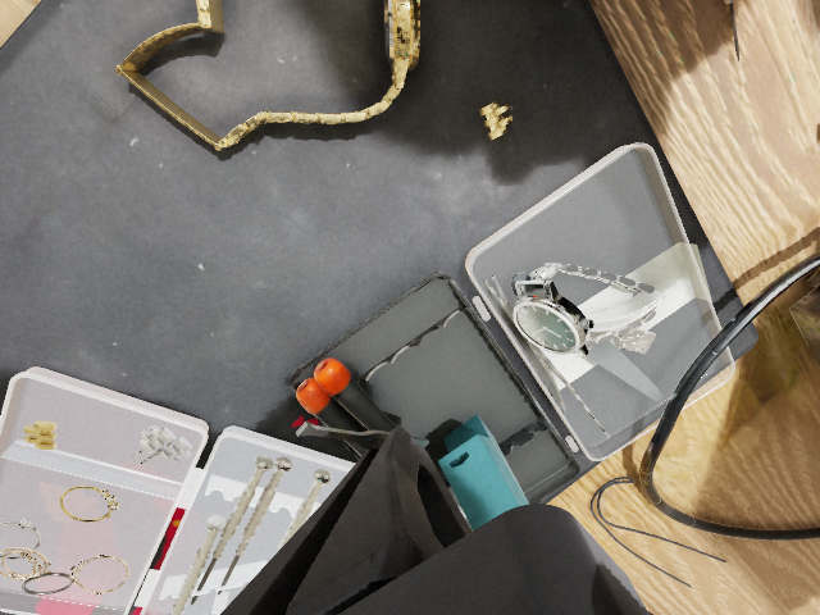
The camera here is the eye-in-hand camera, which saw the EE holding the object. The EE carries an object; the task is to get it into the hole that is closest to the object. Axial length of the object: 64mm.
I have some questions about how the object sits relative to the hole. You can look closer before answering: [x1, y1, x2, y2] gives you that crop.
[370, 380, 500, 510]
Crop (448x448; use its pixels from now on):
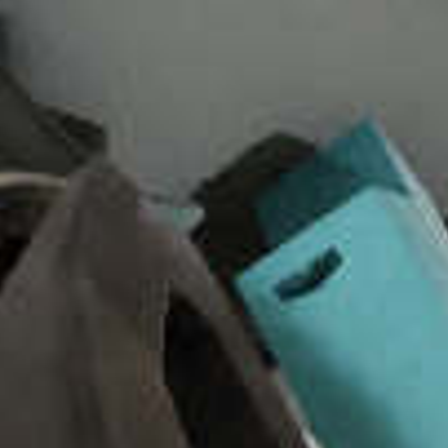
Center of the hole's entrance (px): (310, 278)
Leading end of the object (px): (182, 232)
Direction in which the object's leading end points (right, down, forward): [0.46, 0.34, 0.82]
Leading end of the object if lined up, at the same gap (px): (253, 269)
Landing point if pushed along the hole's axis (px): (243, 243)
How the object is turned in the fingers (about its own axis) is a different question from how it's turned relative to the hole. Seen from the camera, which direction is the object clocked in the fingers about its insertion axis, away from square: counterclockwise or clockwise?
counterclockwise
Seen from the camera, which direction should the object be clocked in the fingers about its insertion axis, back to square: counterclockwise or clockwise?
clockwise
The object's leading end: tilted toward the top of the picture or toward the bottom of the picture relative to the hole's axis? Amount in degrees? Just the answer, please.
1 degree up
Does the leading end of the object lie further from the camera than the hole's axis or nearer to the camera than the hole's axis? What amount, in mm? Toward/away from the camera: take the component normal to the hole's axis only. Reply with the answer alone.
8 mm further
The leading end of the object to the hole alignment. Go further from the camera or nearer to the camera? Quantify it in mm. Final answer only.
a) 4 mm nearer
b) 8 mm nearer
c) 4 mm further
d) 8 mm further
b
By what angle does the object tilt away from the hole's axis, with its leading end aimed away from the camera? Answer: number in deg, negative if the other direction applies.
0
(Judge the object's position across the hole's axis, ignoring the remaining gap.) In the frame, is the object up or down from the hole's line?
It's up from the line in the frame.
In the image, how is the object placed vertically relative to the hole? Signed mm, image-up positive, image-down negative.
+2 mm
